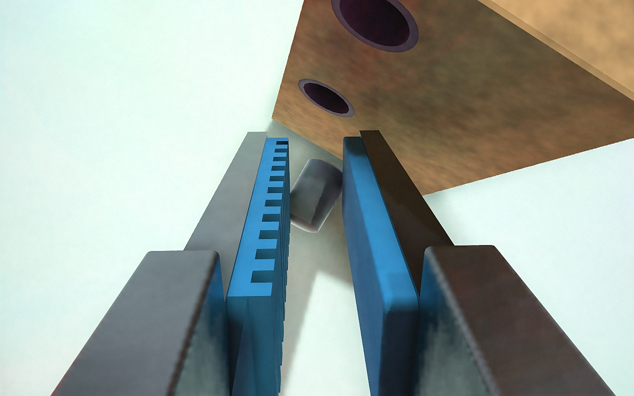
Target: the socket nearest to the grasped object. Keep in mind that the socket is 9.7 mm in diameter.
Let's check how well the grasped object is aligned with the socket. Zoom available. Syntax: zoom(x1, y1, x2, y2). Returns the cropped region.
zoom(270, 40, 500, 270)
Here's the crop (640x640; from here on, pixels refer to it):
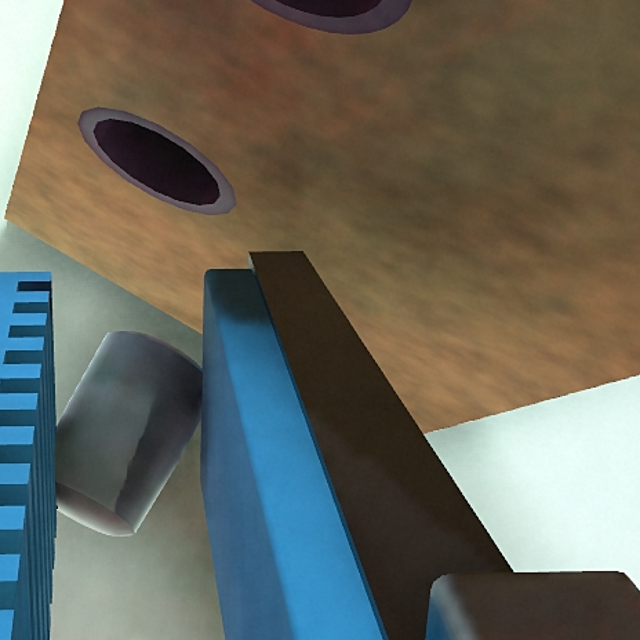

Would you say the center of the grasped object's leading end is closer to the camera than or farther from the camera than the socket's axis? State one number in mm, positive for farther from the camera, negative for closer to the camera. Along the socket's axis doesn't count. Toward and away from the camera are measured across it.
2.2

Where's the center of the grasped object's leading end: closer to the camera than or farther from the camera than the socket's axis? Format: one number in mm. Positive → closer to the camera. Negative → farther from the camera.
-2.2

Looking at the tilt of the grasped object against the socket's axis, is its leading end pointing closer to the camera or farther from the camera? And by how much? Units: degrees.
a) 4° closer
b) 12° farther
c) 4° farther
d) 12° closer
c

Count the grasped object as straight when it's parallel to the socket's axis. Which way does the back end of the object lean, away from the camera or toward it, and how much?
Toward the camera, 4 degrees.

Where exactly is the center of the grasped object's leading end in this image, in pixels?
(162, 358)

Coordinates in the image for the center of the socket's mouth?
(156, 163)

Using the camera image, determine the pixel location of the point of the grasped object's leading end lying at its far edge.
(152, 373)

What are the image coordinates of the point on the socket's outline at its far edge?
(146, 186)

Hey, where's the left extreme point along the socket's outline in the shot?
(93, 127)

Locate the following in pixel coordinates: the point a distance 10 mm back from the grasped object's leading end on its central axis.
(95, 483)

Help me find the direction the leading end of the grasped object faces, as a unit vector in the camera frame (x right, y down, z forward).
[0.46, -0.85, 0.24]

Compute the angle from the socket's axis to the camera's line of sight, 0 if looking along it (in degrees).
69

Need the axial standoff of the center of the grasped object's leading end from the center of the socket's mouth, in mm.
11.2

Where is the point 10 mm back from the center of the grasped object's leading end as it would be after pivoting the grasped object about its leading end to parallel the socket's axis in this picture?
(93, 484)

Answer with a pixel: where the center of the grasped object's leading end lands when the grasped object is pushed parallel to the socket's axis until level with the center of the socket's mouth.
(237, 222)

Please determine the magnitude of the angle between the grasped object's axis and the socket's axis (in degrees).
4
